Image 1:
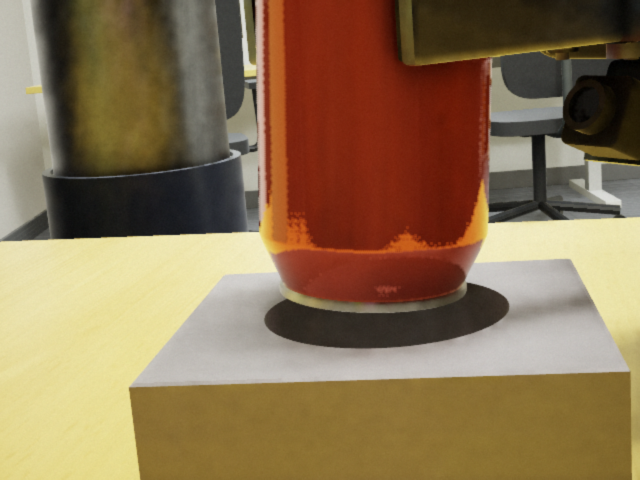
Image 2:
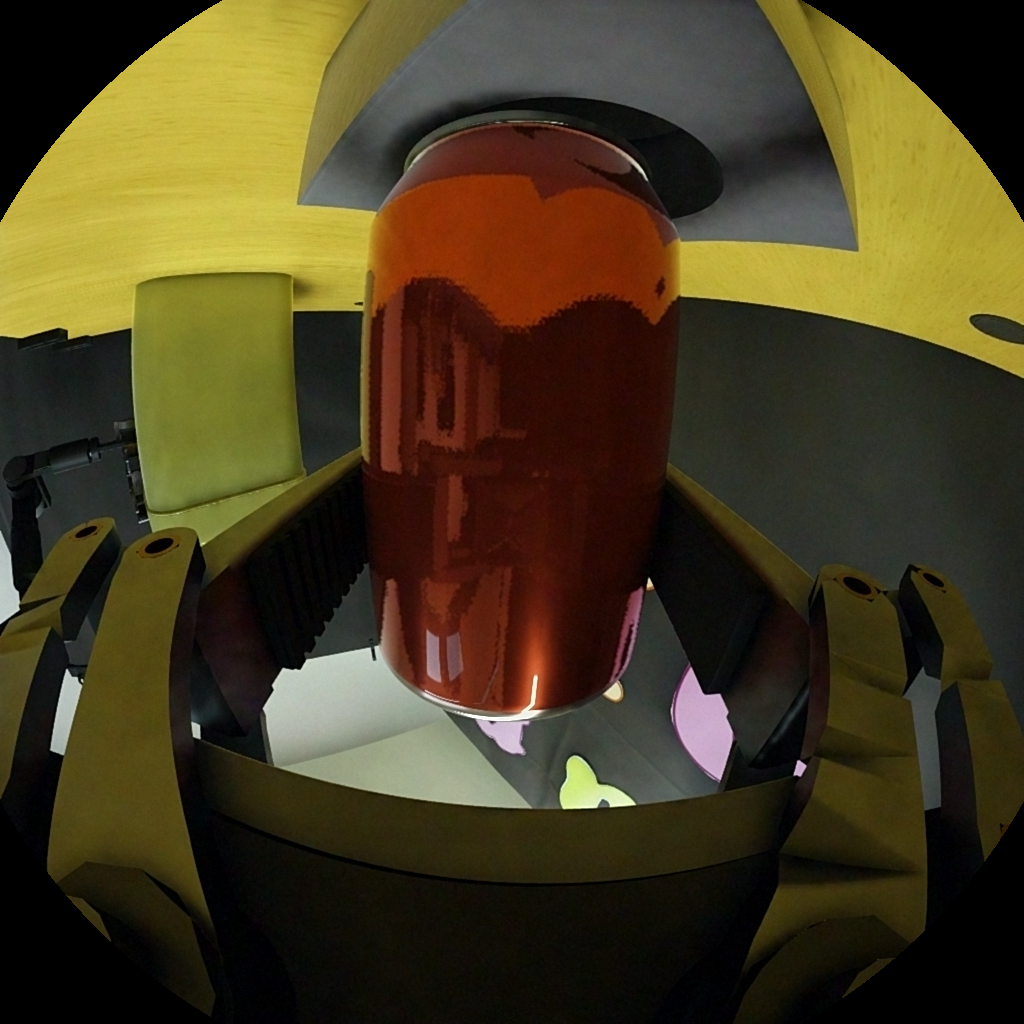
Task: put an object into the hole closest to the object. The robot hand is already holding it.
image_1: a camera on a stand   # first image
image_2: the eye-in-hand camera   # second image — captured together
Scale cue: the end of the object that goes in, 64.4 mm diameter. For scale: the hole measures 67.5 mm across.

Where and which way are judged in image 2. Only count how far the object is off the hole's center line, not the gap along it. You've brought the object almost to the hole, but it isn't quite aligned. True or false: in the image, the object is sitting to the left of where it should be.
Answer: True

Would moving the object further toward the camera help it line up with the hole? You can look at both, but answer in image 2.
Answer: No

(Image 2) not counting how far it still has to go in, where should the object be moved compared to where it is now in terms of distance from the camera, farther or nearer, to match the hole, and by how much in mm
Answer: farther, 4 mm

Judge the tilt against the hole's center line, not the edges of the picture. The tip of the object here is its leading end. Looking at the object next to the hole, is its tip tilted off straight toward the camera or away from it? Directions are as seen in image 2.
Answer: Its tip is tilted off away from the camera.
